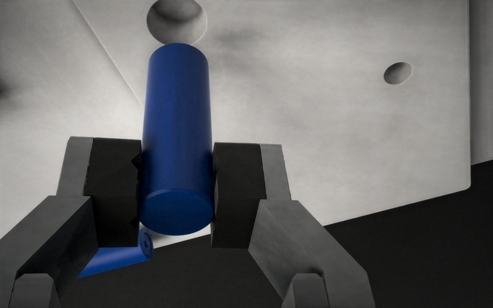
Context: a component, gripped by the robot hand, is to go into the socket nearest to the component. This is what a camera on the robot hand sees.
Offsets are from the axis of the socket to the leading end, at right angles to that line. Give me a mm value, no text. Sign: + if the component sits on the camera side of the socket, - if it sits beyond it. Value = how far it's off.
-3

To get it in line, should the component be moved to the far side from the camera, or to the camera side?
To the camera side, 3 mm.
